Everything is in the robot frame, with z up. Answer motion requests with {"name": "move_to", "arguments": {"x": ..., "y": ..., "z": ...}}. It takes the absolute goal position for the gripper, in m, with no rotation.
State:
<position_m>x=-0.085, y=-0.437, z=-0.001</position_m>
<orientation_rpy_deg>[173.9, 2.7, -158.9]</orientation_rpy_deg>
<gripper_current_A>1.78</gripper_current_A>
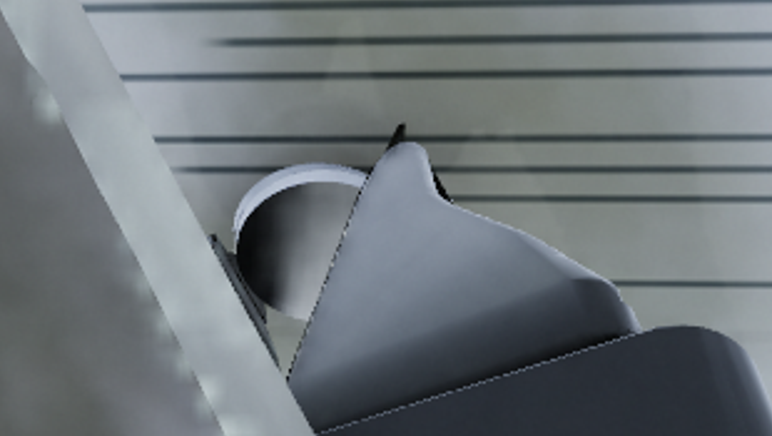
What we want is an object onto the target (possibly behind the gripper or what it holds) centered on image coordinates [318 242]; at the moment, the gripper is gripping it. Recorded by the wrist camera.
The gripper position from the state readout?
x=-0.085, y=-0.437, z=-0.001
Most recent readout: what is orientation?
[173.9, 2.7, -158.9]
